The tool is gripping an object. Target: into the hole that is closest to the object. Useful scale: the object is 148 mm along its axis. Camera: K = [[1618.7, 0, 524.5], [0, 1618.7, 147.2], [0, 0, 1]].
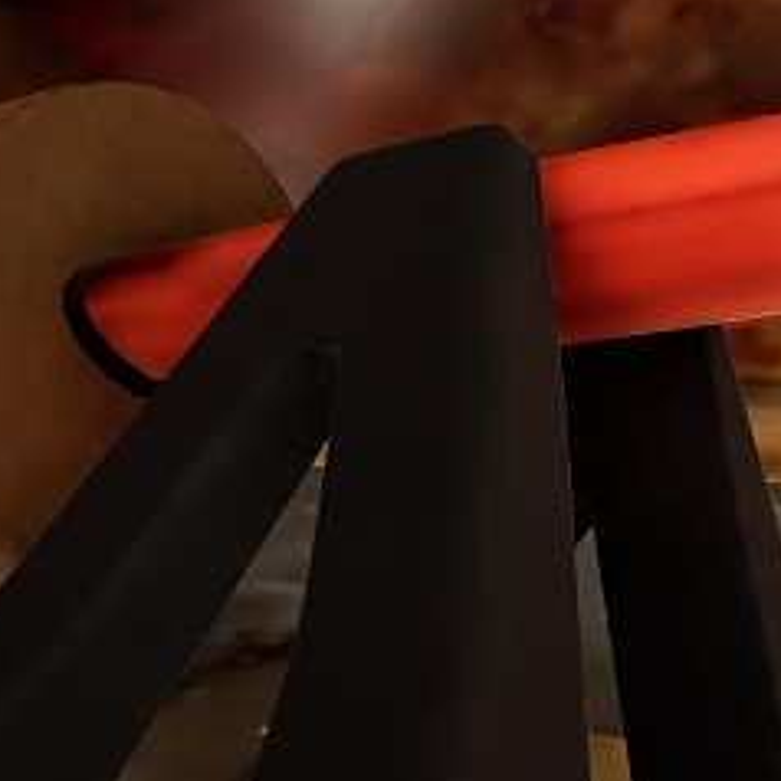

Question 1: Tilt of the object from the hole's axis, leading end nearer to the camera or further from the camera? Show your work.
If it were straight, the object would be seen about 41° from end-on
It's seen about 38° from end-on
Its back end leans 41 - 38 = 3° nearer to the camera, so its leading end points further from the camera
Answer: Further

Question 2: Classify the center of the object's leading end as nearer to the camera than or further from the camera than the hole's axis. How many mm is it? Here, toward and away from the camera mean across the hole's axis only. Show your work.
Leading end at (155, 329), hole at (151, 333)
Gap along the axis ≈ 0.6 mm
Pushed straight in, it lands at (150, 330)
Its miss has a component of 0.7 px nearer to the camera
Scale that way ≈ 10.18 px/mm
Offset = 0.7 / 10.18 = 0.1 mm
Answer: 0.1 mm nearer

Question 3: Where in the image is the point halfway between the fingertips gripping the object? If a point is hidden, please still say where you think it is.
(531, 218)

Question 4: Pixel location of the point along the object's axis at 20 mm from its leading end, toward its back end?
(339, 296)

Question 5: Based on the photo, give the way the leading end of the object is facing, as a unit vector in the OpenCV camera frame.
[-0.77, 0.18, 0.61]

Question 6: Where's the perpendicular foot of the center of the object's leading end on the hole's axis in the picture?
(156, 332)

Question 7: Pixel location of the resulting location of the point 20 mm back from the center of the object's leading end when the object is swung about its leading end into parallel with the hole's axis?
(350, 298)
